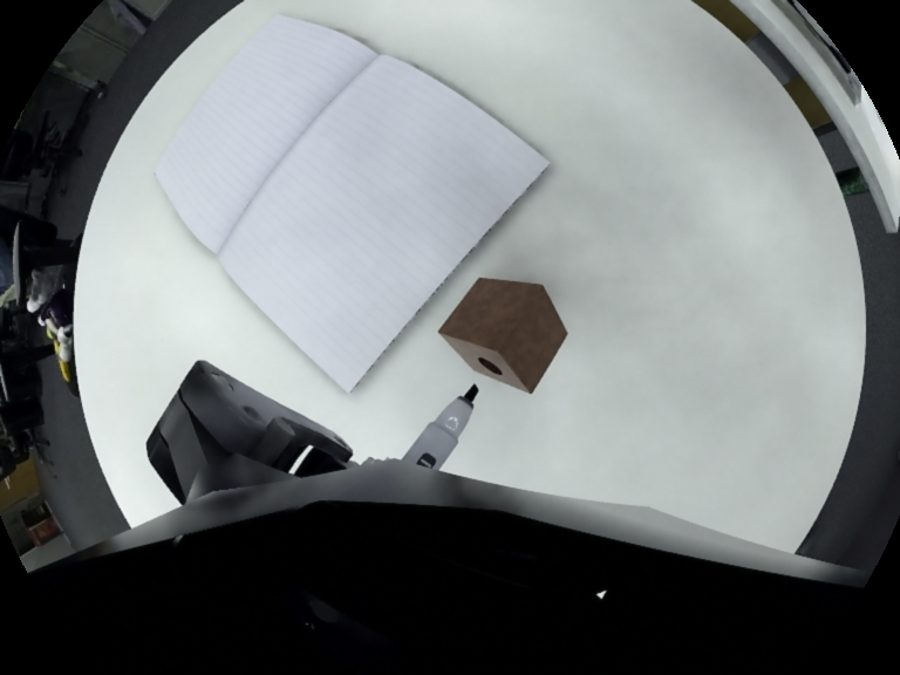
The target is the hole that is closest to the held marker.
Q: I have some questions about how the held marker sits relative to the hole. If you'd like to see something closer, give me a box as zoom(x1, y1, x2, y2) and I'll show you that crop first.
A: zoom(400, 330, 560, 490)
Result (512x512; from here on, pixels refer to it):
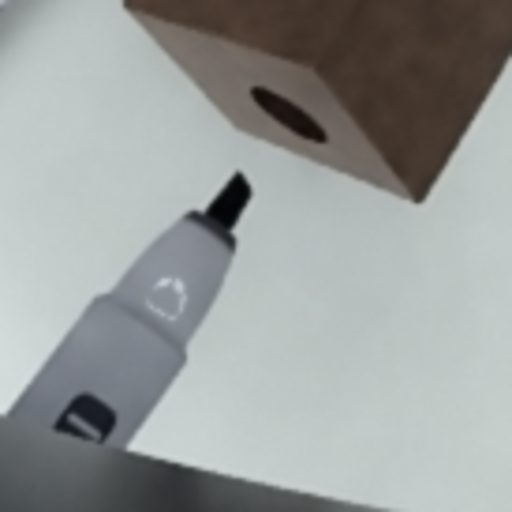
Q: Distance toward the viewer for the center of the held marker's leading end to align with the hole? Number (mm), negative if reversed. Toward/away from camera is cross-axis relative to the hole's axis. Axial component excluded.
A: 3
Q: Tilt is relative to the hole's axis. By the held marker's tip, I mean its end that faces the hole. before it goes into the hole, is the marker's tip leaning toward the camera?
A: no
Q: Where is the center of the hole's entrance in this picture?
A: (288, 115)
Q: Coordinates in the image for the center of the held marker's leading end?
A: (246, 180)
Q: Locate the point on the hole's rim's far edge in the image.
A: (282, 124)
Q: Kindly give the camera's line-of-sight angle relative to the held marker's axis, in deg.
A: 74.3°
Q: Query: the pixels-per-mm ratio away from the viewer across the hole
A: 1.7
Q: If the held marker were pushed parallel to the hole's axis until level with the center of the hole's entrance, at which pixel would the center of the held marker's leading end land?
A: (287, 120)
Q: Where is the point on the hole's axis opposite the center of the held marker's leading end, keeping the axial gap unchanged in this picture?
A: (247, 175)
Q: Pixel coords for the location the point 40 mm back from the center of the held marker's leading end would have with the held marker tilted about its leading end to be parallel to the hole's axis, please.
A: (89, 401)
